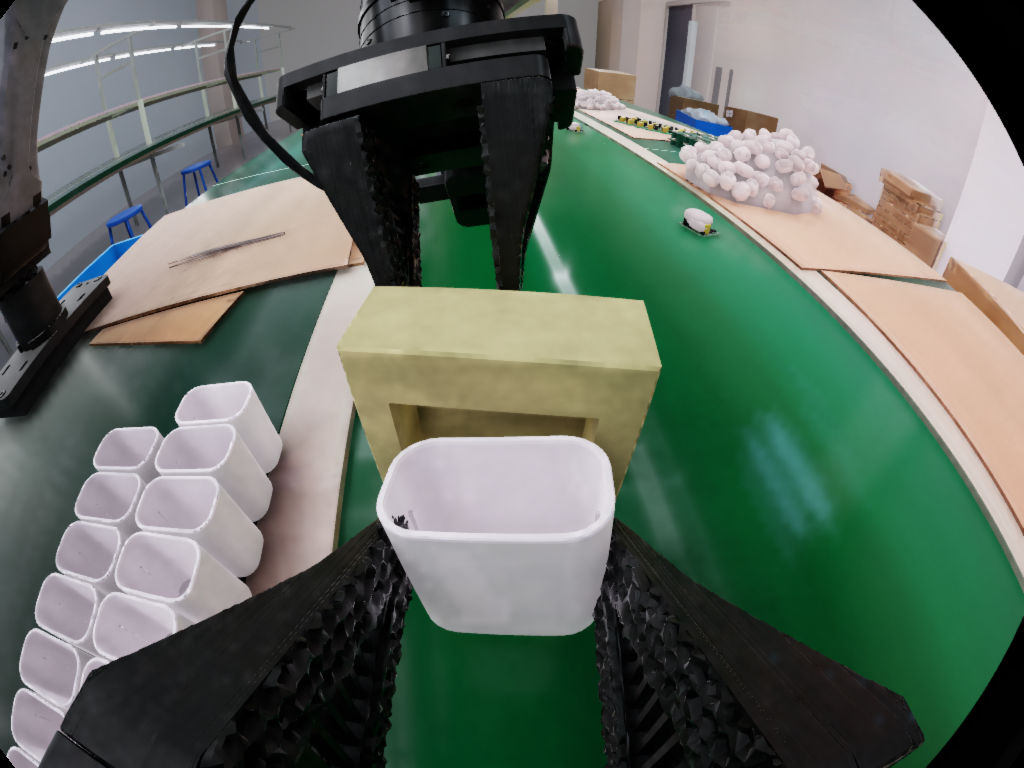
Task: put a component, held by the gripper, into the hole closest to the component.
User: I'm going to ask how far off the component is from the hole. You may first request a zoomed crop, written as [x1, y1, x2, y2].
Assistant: [270, 230, 720, 680]
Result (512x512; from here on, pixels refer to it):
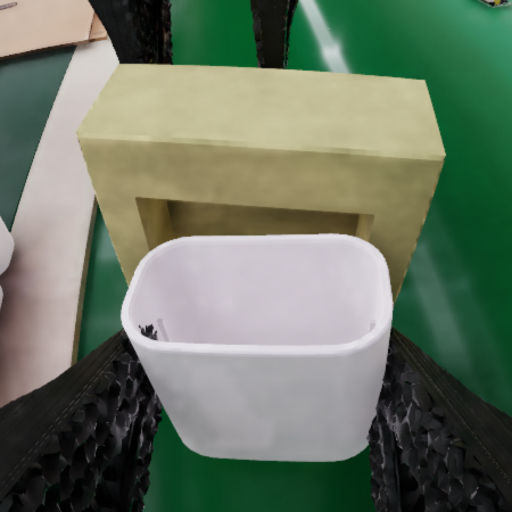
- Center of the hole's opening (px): [254, 273]
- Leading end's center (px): [272, 308]
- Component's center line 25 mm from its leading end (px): [261, 410]
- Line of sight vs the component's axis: 49.8°
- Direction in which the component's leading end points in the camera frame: [0.07, -0.56, 0.83]
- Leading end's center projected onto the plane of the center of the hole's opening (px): [275, 278]
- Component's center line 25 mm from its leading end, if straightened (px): [260, 418]
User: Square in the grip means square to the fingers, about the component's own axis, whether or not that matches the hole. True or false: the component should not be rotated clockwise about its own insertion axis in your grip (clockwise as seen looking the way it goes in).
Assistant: False
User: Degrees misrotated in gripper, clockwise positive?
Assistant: -7.2°
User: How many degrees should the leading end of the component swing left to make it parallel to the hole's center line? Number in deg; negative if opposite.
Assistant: 0.0
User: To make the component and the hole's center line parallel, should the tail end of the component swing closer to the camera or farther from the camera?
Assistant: Farther
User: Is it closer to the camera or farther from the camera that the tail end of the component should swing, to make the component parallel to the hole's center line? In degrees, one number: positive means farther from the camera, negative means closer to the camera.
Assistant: 8.9
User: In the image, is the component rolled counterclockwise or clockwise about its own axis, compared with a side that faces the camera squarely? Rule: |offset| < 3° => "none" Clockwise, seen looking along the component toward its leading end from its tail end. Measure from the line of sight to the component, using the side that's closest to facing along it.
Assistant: Counterclockwise
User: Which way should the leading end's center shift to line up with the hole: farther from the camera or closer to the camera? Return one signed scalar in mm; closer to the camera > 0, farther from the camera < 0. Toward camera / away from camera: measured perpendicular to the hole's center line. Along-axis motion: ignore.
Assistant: 1
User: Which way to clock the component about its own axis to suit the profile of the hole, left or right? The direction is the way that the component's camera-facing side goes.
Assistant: Right
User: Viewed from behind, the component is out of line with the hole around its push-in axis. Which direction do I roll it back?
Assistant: Clockwise
